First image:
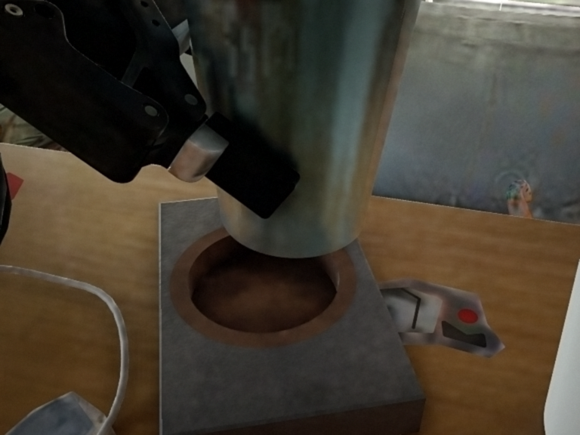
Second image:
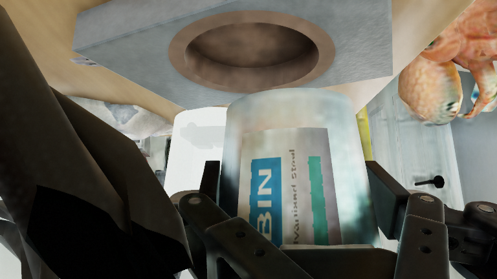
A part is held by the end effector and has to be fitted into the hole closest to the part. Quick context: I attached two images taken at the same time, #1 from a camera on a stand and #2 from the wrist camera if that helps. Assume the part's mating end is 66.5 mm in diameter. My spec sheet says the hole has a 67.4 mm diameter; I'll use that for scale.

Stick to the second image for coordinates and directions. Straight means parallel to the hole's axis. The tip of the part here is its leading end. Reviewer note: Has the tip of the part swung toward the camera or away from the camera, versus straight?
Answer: The tip has swung 2° toward the camera.
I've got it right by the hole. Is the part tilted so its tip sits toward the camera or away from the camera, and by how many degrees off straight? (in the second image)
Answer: Tip toward the camera, 2°
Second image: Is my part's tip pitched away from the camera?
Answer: No.
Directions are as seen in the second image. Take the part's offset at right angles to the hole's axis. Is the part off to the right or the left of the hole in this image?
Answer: The right
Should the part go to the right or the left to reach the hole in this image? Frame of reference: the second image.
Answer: The left
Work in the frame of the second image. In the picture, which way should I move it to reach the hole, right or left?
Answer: left
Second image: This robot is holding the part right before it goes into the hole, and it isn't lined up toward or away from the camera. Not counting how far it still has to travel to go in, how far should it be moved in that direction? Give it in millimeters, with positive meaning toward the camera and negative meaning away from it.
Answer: +10.2 mm
